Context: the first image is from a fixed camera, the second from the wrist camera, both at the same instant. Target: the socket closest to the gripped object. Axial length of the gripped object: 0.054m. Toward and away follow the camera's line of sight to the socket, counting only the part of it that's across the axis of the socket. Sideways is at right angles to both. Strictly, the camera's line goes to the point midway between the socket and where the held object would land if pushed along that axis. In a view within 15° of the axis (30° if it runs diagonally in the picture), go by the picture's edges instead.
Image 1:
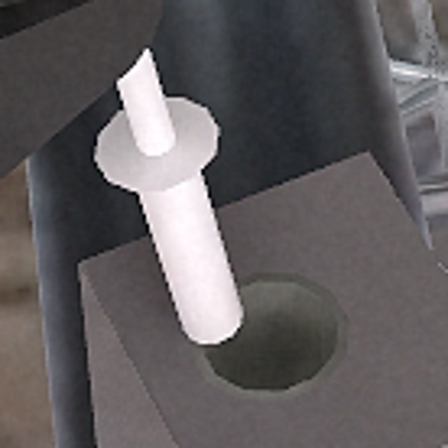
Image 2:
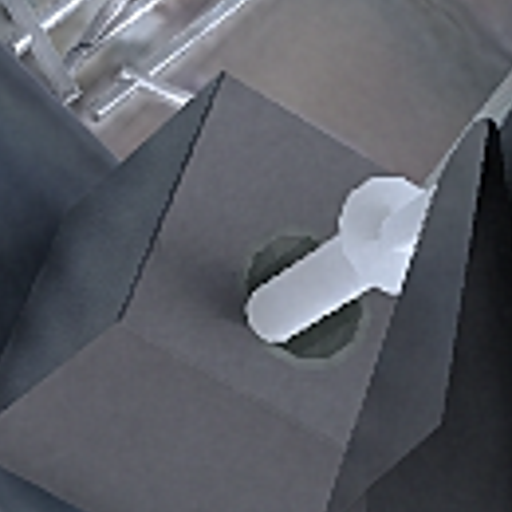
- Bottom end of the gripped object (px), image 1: (212, 319)
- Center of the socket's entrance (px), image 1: (270, 335)
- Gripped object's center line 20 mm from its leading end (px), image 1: (167, 175)
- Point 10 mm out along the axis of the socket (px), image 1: (270, 265)
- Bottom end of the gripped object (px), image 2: (273, 313)
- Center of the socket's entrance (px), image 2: (304, 296)
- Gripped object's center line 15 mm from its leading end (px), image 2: (345, 266)
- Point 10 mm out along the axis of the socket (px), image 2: (363, 255)
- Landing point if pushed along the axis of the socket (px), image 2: (264, 319)
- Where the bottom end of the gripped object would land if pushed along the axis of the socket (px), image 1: (213, 330)
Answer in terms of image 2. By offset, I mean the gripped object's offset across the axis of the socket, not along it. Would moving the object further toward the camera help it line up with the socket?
No
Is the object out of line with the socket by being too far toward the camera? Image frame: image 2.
Yes
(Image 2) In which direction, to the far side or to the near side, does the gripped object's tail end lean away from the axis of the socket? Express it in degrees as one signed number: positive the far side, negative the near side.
-9
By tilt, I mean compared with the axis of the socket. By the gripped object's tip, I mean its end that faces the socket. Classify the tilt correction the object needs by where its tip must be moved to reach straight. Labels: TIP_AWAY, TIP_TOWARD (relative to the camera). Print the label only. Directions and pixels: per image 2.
TIP_TOWARD
